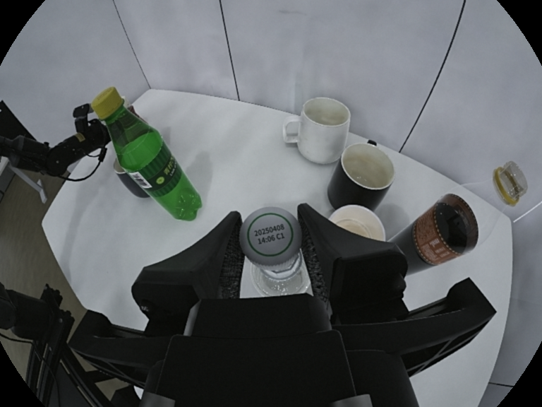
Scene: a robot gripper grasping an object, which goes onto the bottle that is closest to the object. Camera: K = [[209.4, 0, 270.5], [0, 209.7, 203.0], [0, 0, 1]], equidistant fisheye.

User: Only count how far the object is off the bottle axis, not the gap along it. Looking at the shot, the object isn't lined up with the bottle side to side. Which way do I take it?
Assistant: Right

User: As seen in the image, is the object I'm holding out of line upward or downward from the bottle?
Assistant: upward

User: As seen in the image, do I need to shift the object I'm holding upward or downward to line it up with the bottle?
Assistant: downward
